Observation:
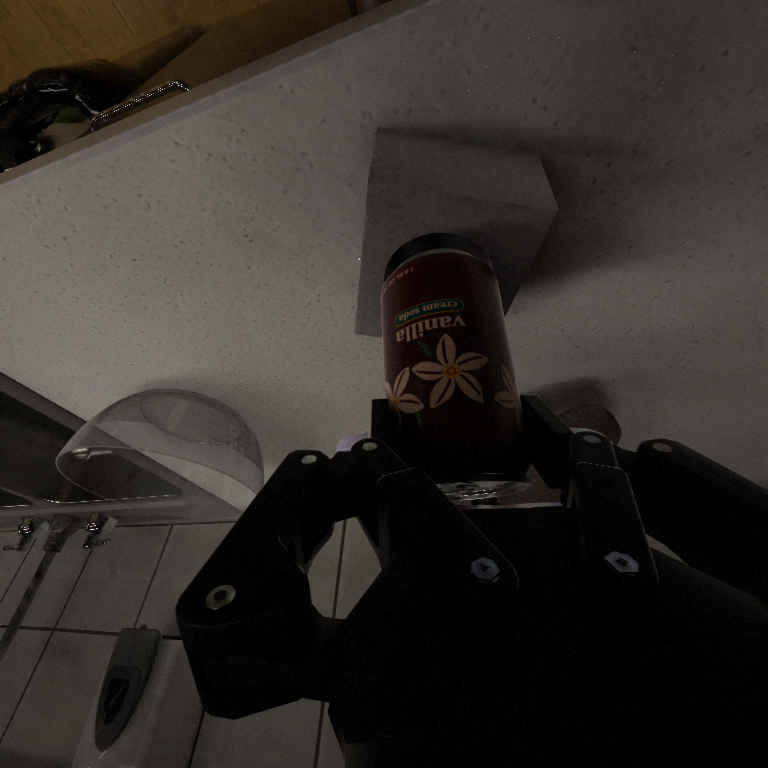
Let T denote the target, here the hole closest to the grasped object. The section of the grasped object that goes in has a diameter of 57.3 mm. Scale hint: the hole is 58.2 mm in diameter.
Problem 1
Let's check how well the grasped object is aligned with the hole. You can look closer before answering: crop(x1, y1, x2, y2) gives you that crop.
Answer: crop(260, 160, 690, 590)
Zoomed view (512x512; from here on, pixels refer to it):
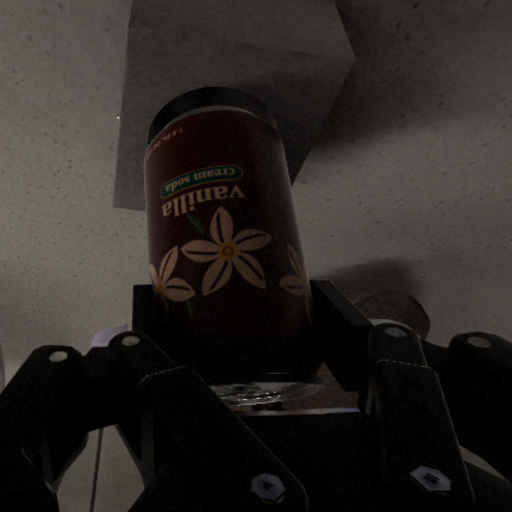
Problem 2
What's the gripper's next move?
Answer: Tilt the grasped object's back end 4.0 deg to the left and 13.4 deg toward the viewer, pivoting on its leading end. Shift the grasped object 0.5 mm to the right and 9.6 mm away from the viewer. Then slide it straight in.
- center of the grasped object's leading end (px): (210, 143)
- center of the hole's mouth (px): (211, 144)
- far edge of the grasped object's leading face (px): (210, 175)
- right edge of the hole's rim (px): (277, 140)
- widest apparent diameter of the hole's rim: 130 px
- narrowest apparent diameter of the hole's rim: 103 px
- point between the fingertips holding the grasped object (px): (227, 302)
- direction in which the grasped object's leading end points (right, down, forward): [-0.04, -0.91, 0.40]
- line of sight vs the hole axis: 38.9 deg
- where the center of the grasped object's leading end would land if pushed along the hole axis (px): (209, 126)
